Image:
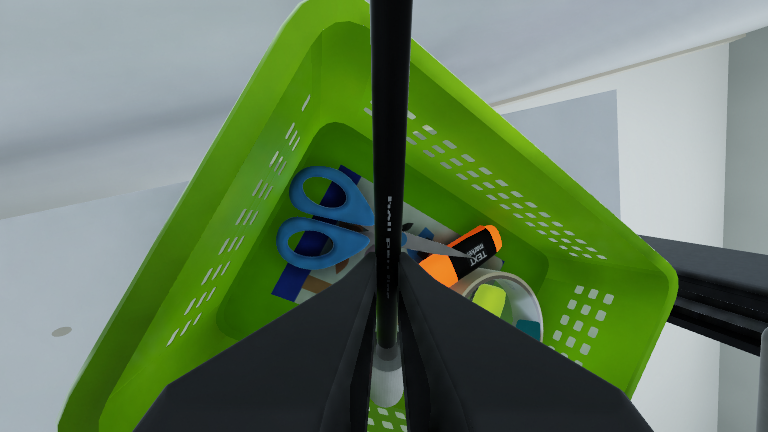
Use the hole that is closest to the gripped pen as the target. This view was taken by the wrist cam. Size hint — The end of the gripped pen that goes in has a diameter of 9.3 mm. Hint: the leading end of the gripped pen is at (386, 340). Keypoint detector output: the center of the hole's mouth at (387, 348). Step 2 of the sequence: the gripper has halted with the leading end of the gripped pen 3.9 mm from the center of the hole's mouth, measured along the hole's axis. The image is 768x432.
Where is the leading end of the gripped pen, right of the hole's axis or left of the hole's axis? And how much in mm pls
0 mm

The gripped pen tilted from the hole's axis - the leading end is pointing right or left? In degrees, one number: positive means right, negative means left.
1

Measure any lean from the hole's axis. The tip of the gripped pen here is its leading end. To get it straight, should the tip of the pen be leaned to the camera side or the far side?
Lean it 4° to the far side.

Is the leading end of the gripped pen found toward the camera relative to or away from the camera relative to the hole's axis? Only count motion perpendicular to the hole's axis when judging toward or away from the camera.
away

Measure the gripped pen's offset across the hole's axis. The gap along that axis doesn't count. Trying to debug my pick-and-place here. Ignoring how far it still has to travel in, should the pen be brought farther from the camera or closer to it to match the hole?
Closer
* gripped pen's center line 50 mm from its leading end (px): (387, 261)
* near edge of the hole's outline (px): (386, 361)
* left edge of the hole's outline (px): (375, 347)
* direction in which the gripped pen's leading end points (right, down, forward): [0.00, 0.84, 0.54]
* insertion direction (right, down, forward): [-0.02, 0.80, 0.60]
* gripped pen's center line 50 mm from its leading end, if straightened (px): (390, 268)
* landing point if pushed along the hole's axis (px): (386, 344)
